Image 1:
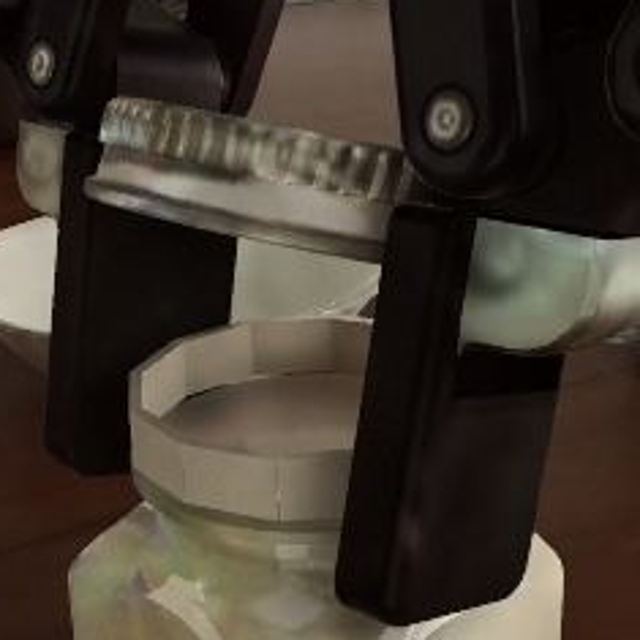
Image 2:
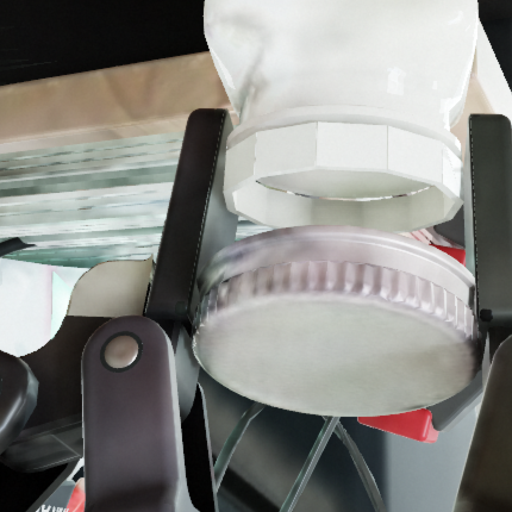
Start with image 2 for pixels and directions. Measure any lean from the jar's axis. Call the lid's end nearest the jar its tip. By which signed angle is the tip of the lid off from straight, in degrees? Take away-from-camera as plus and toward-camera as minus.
+18°
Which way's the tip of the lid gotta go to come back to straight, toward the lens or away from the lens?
Toward
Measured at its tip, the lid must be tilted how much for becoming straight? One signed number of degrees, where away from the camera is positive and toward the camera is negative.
-18°
